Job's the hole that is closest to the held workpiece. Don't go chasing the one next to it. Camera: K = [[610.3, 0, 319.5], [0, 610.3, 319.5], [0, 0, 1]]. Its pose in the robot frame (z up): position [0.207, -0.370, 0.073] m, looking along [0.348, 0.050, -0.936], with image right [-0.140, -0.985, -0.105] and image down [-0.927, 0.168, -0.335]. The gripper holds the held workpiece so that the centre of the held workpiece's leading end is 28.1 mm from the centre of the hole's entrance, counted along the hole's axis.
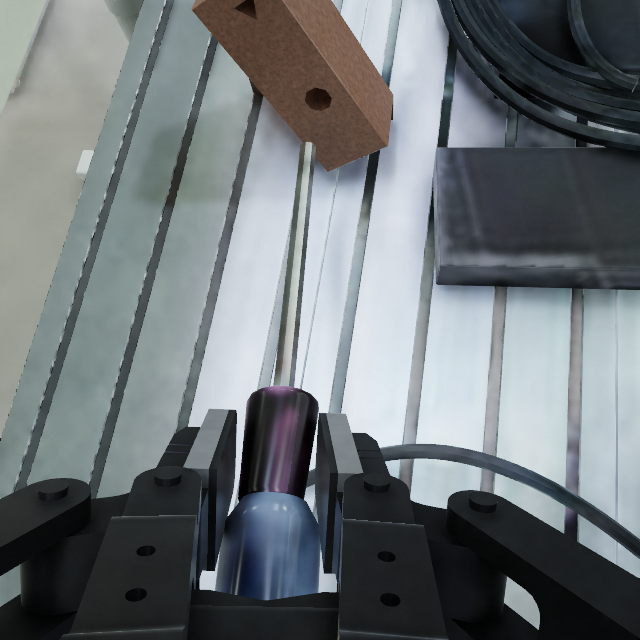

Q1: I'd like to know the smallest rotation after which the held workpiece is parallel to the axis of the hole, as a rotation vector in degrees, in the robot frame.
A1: [-1, -1, -4]
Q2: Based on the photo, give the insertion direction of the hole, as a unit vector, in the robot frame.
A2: [0.94, -0.24, -0.25]
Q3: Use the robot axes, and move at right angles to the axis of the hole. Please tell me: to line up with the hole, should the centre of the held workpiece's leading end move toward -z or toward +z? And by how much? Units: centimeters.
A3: 0.04 cm -z
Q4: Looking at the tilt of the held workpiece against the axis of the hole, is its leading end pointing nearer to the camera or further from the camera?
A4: Further
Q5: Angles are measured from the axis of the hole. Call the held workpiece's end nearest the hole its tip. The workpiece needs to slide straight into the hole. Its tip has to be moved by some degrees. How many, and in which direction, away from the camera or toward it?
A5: 2 degrees, toward the camera.
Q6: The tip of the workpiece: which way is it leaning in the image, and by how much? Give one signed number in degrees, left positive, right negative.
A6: 4°
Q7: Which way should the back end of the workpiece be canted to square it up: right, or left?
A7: It should be canted left.
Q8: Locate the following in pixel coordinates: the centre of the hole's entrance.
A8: [318, 99]
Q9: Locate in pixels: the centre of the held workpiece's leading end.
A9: [307, 148]
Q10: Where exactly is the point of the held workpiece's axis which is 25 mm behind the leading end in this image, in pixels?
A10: [303, 197]
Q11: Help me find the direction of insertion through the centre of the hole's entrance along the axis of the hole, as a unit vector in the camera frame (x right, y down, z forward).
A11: [0.13, -0.83, 0.54]
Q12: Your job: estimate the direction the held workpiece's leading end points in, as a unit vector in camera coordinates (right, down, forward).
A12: [0.05, -0.82, 0.57]
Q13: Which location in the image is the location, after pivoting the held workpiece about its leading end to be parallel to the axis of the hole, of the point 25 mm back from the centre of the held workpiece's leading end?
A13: [297, 198]
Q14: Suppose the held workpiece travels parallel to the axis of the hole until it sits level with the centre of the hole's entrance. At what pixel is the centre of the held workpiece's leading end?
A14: [318, 98]
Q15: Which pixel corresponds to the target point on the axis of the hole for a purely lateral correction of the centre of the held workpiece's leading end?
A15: [307, 149]
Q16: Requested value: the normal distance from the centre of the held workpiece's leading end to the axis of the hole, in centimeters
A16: 0.04
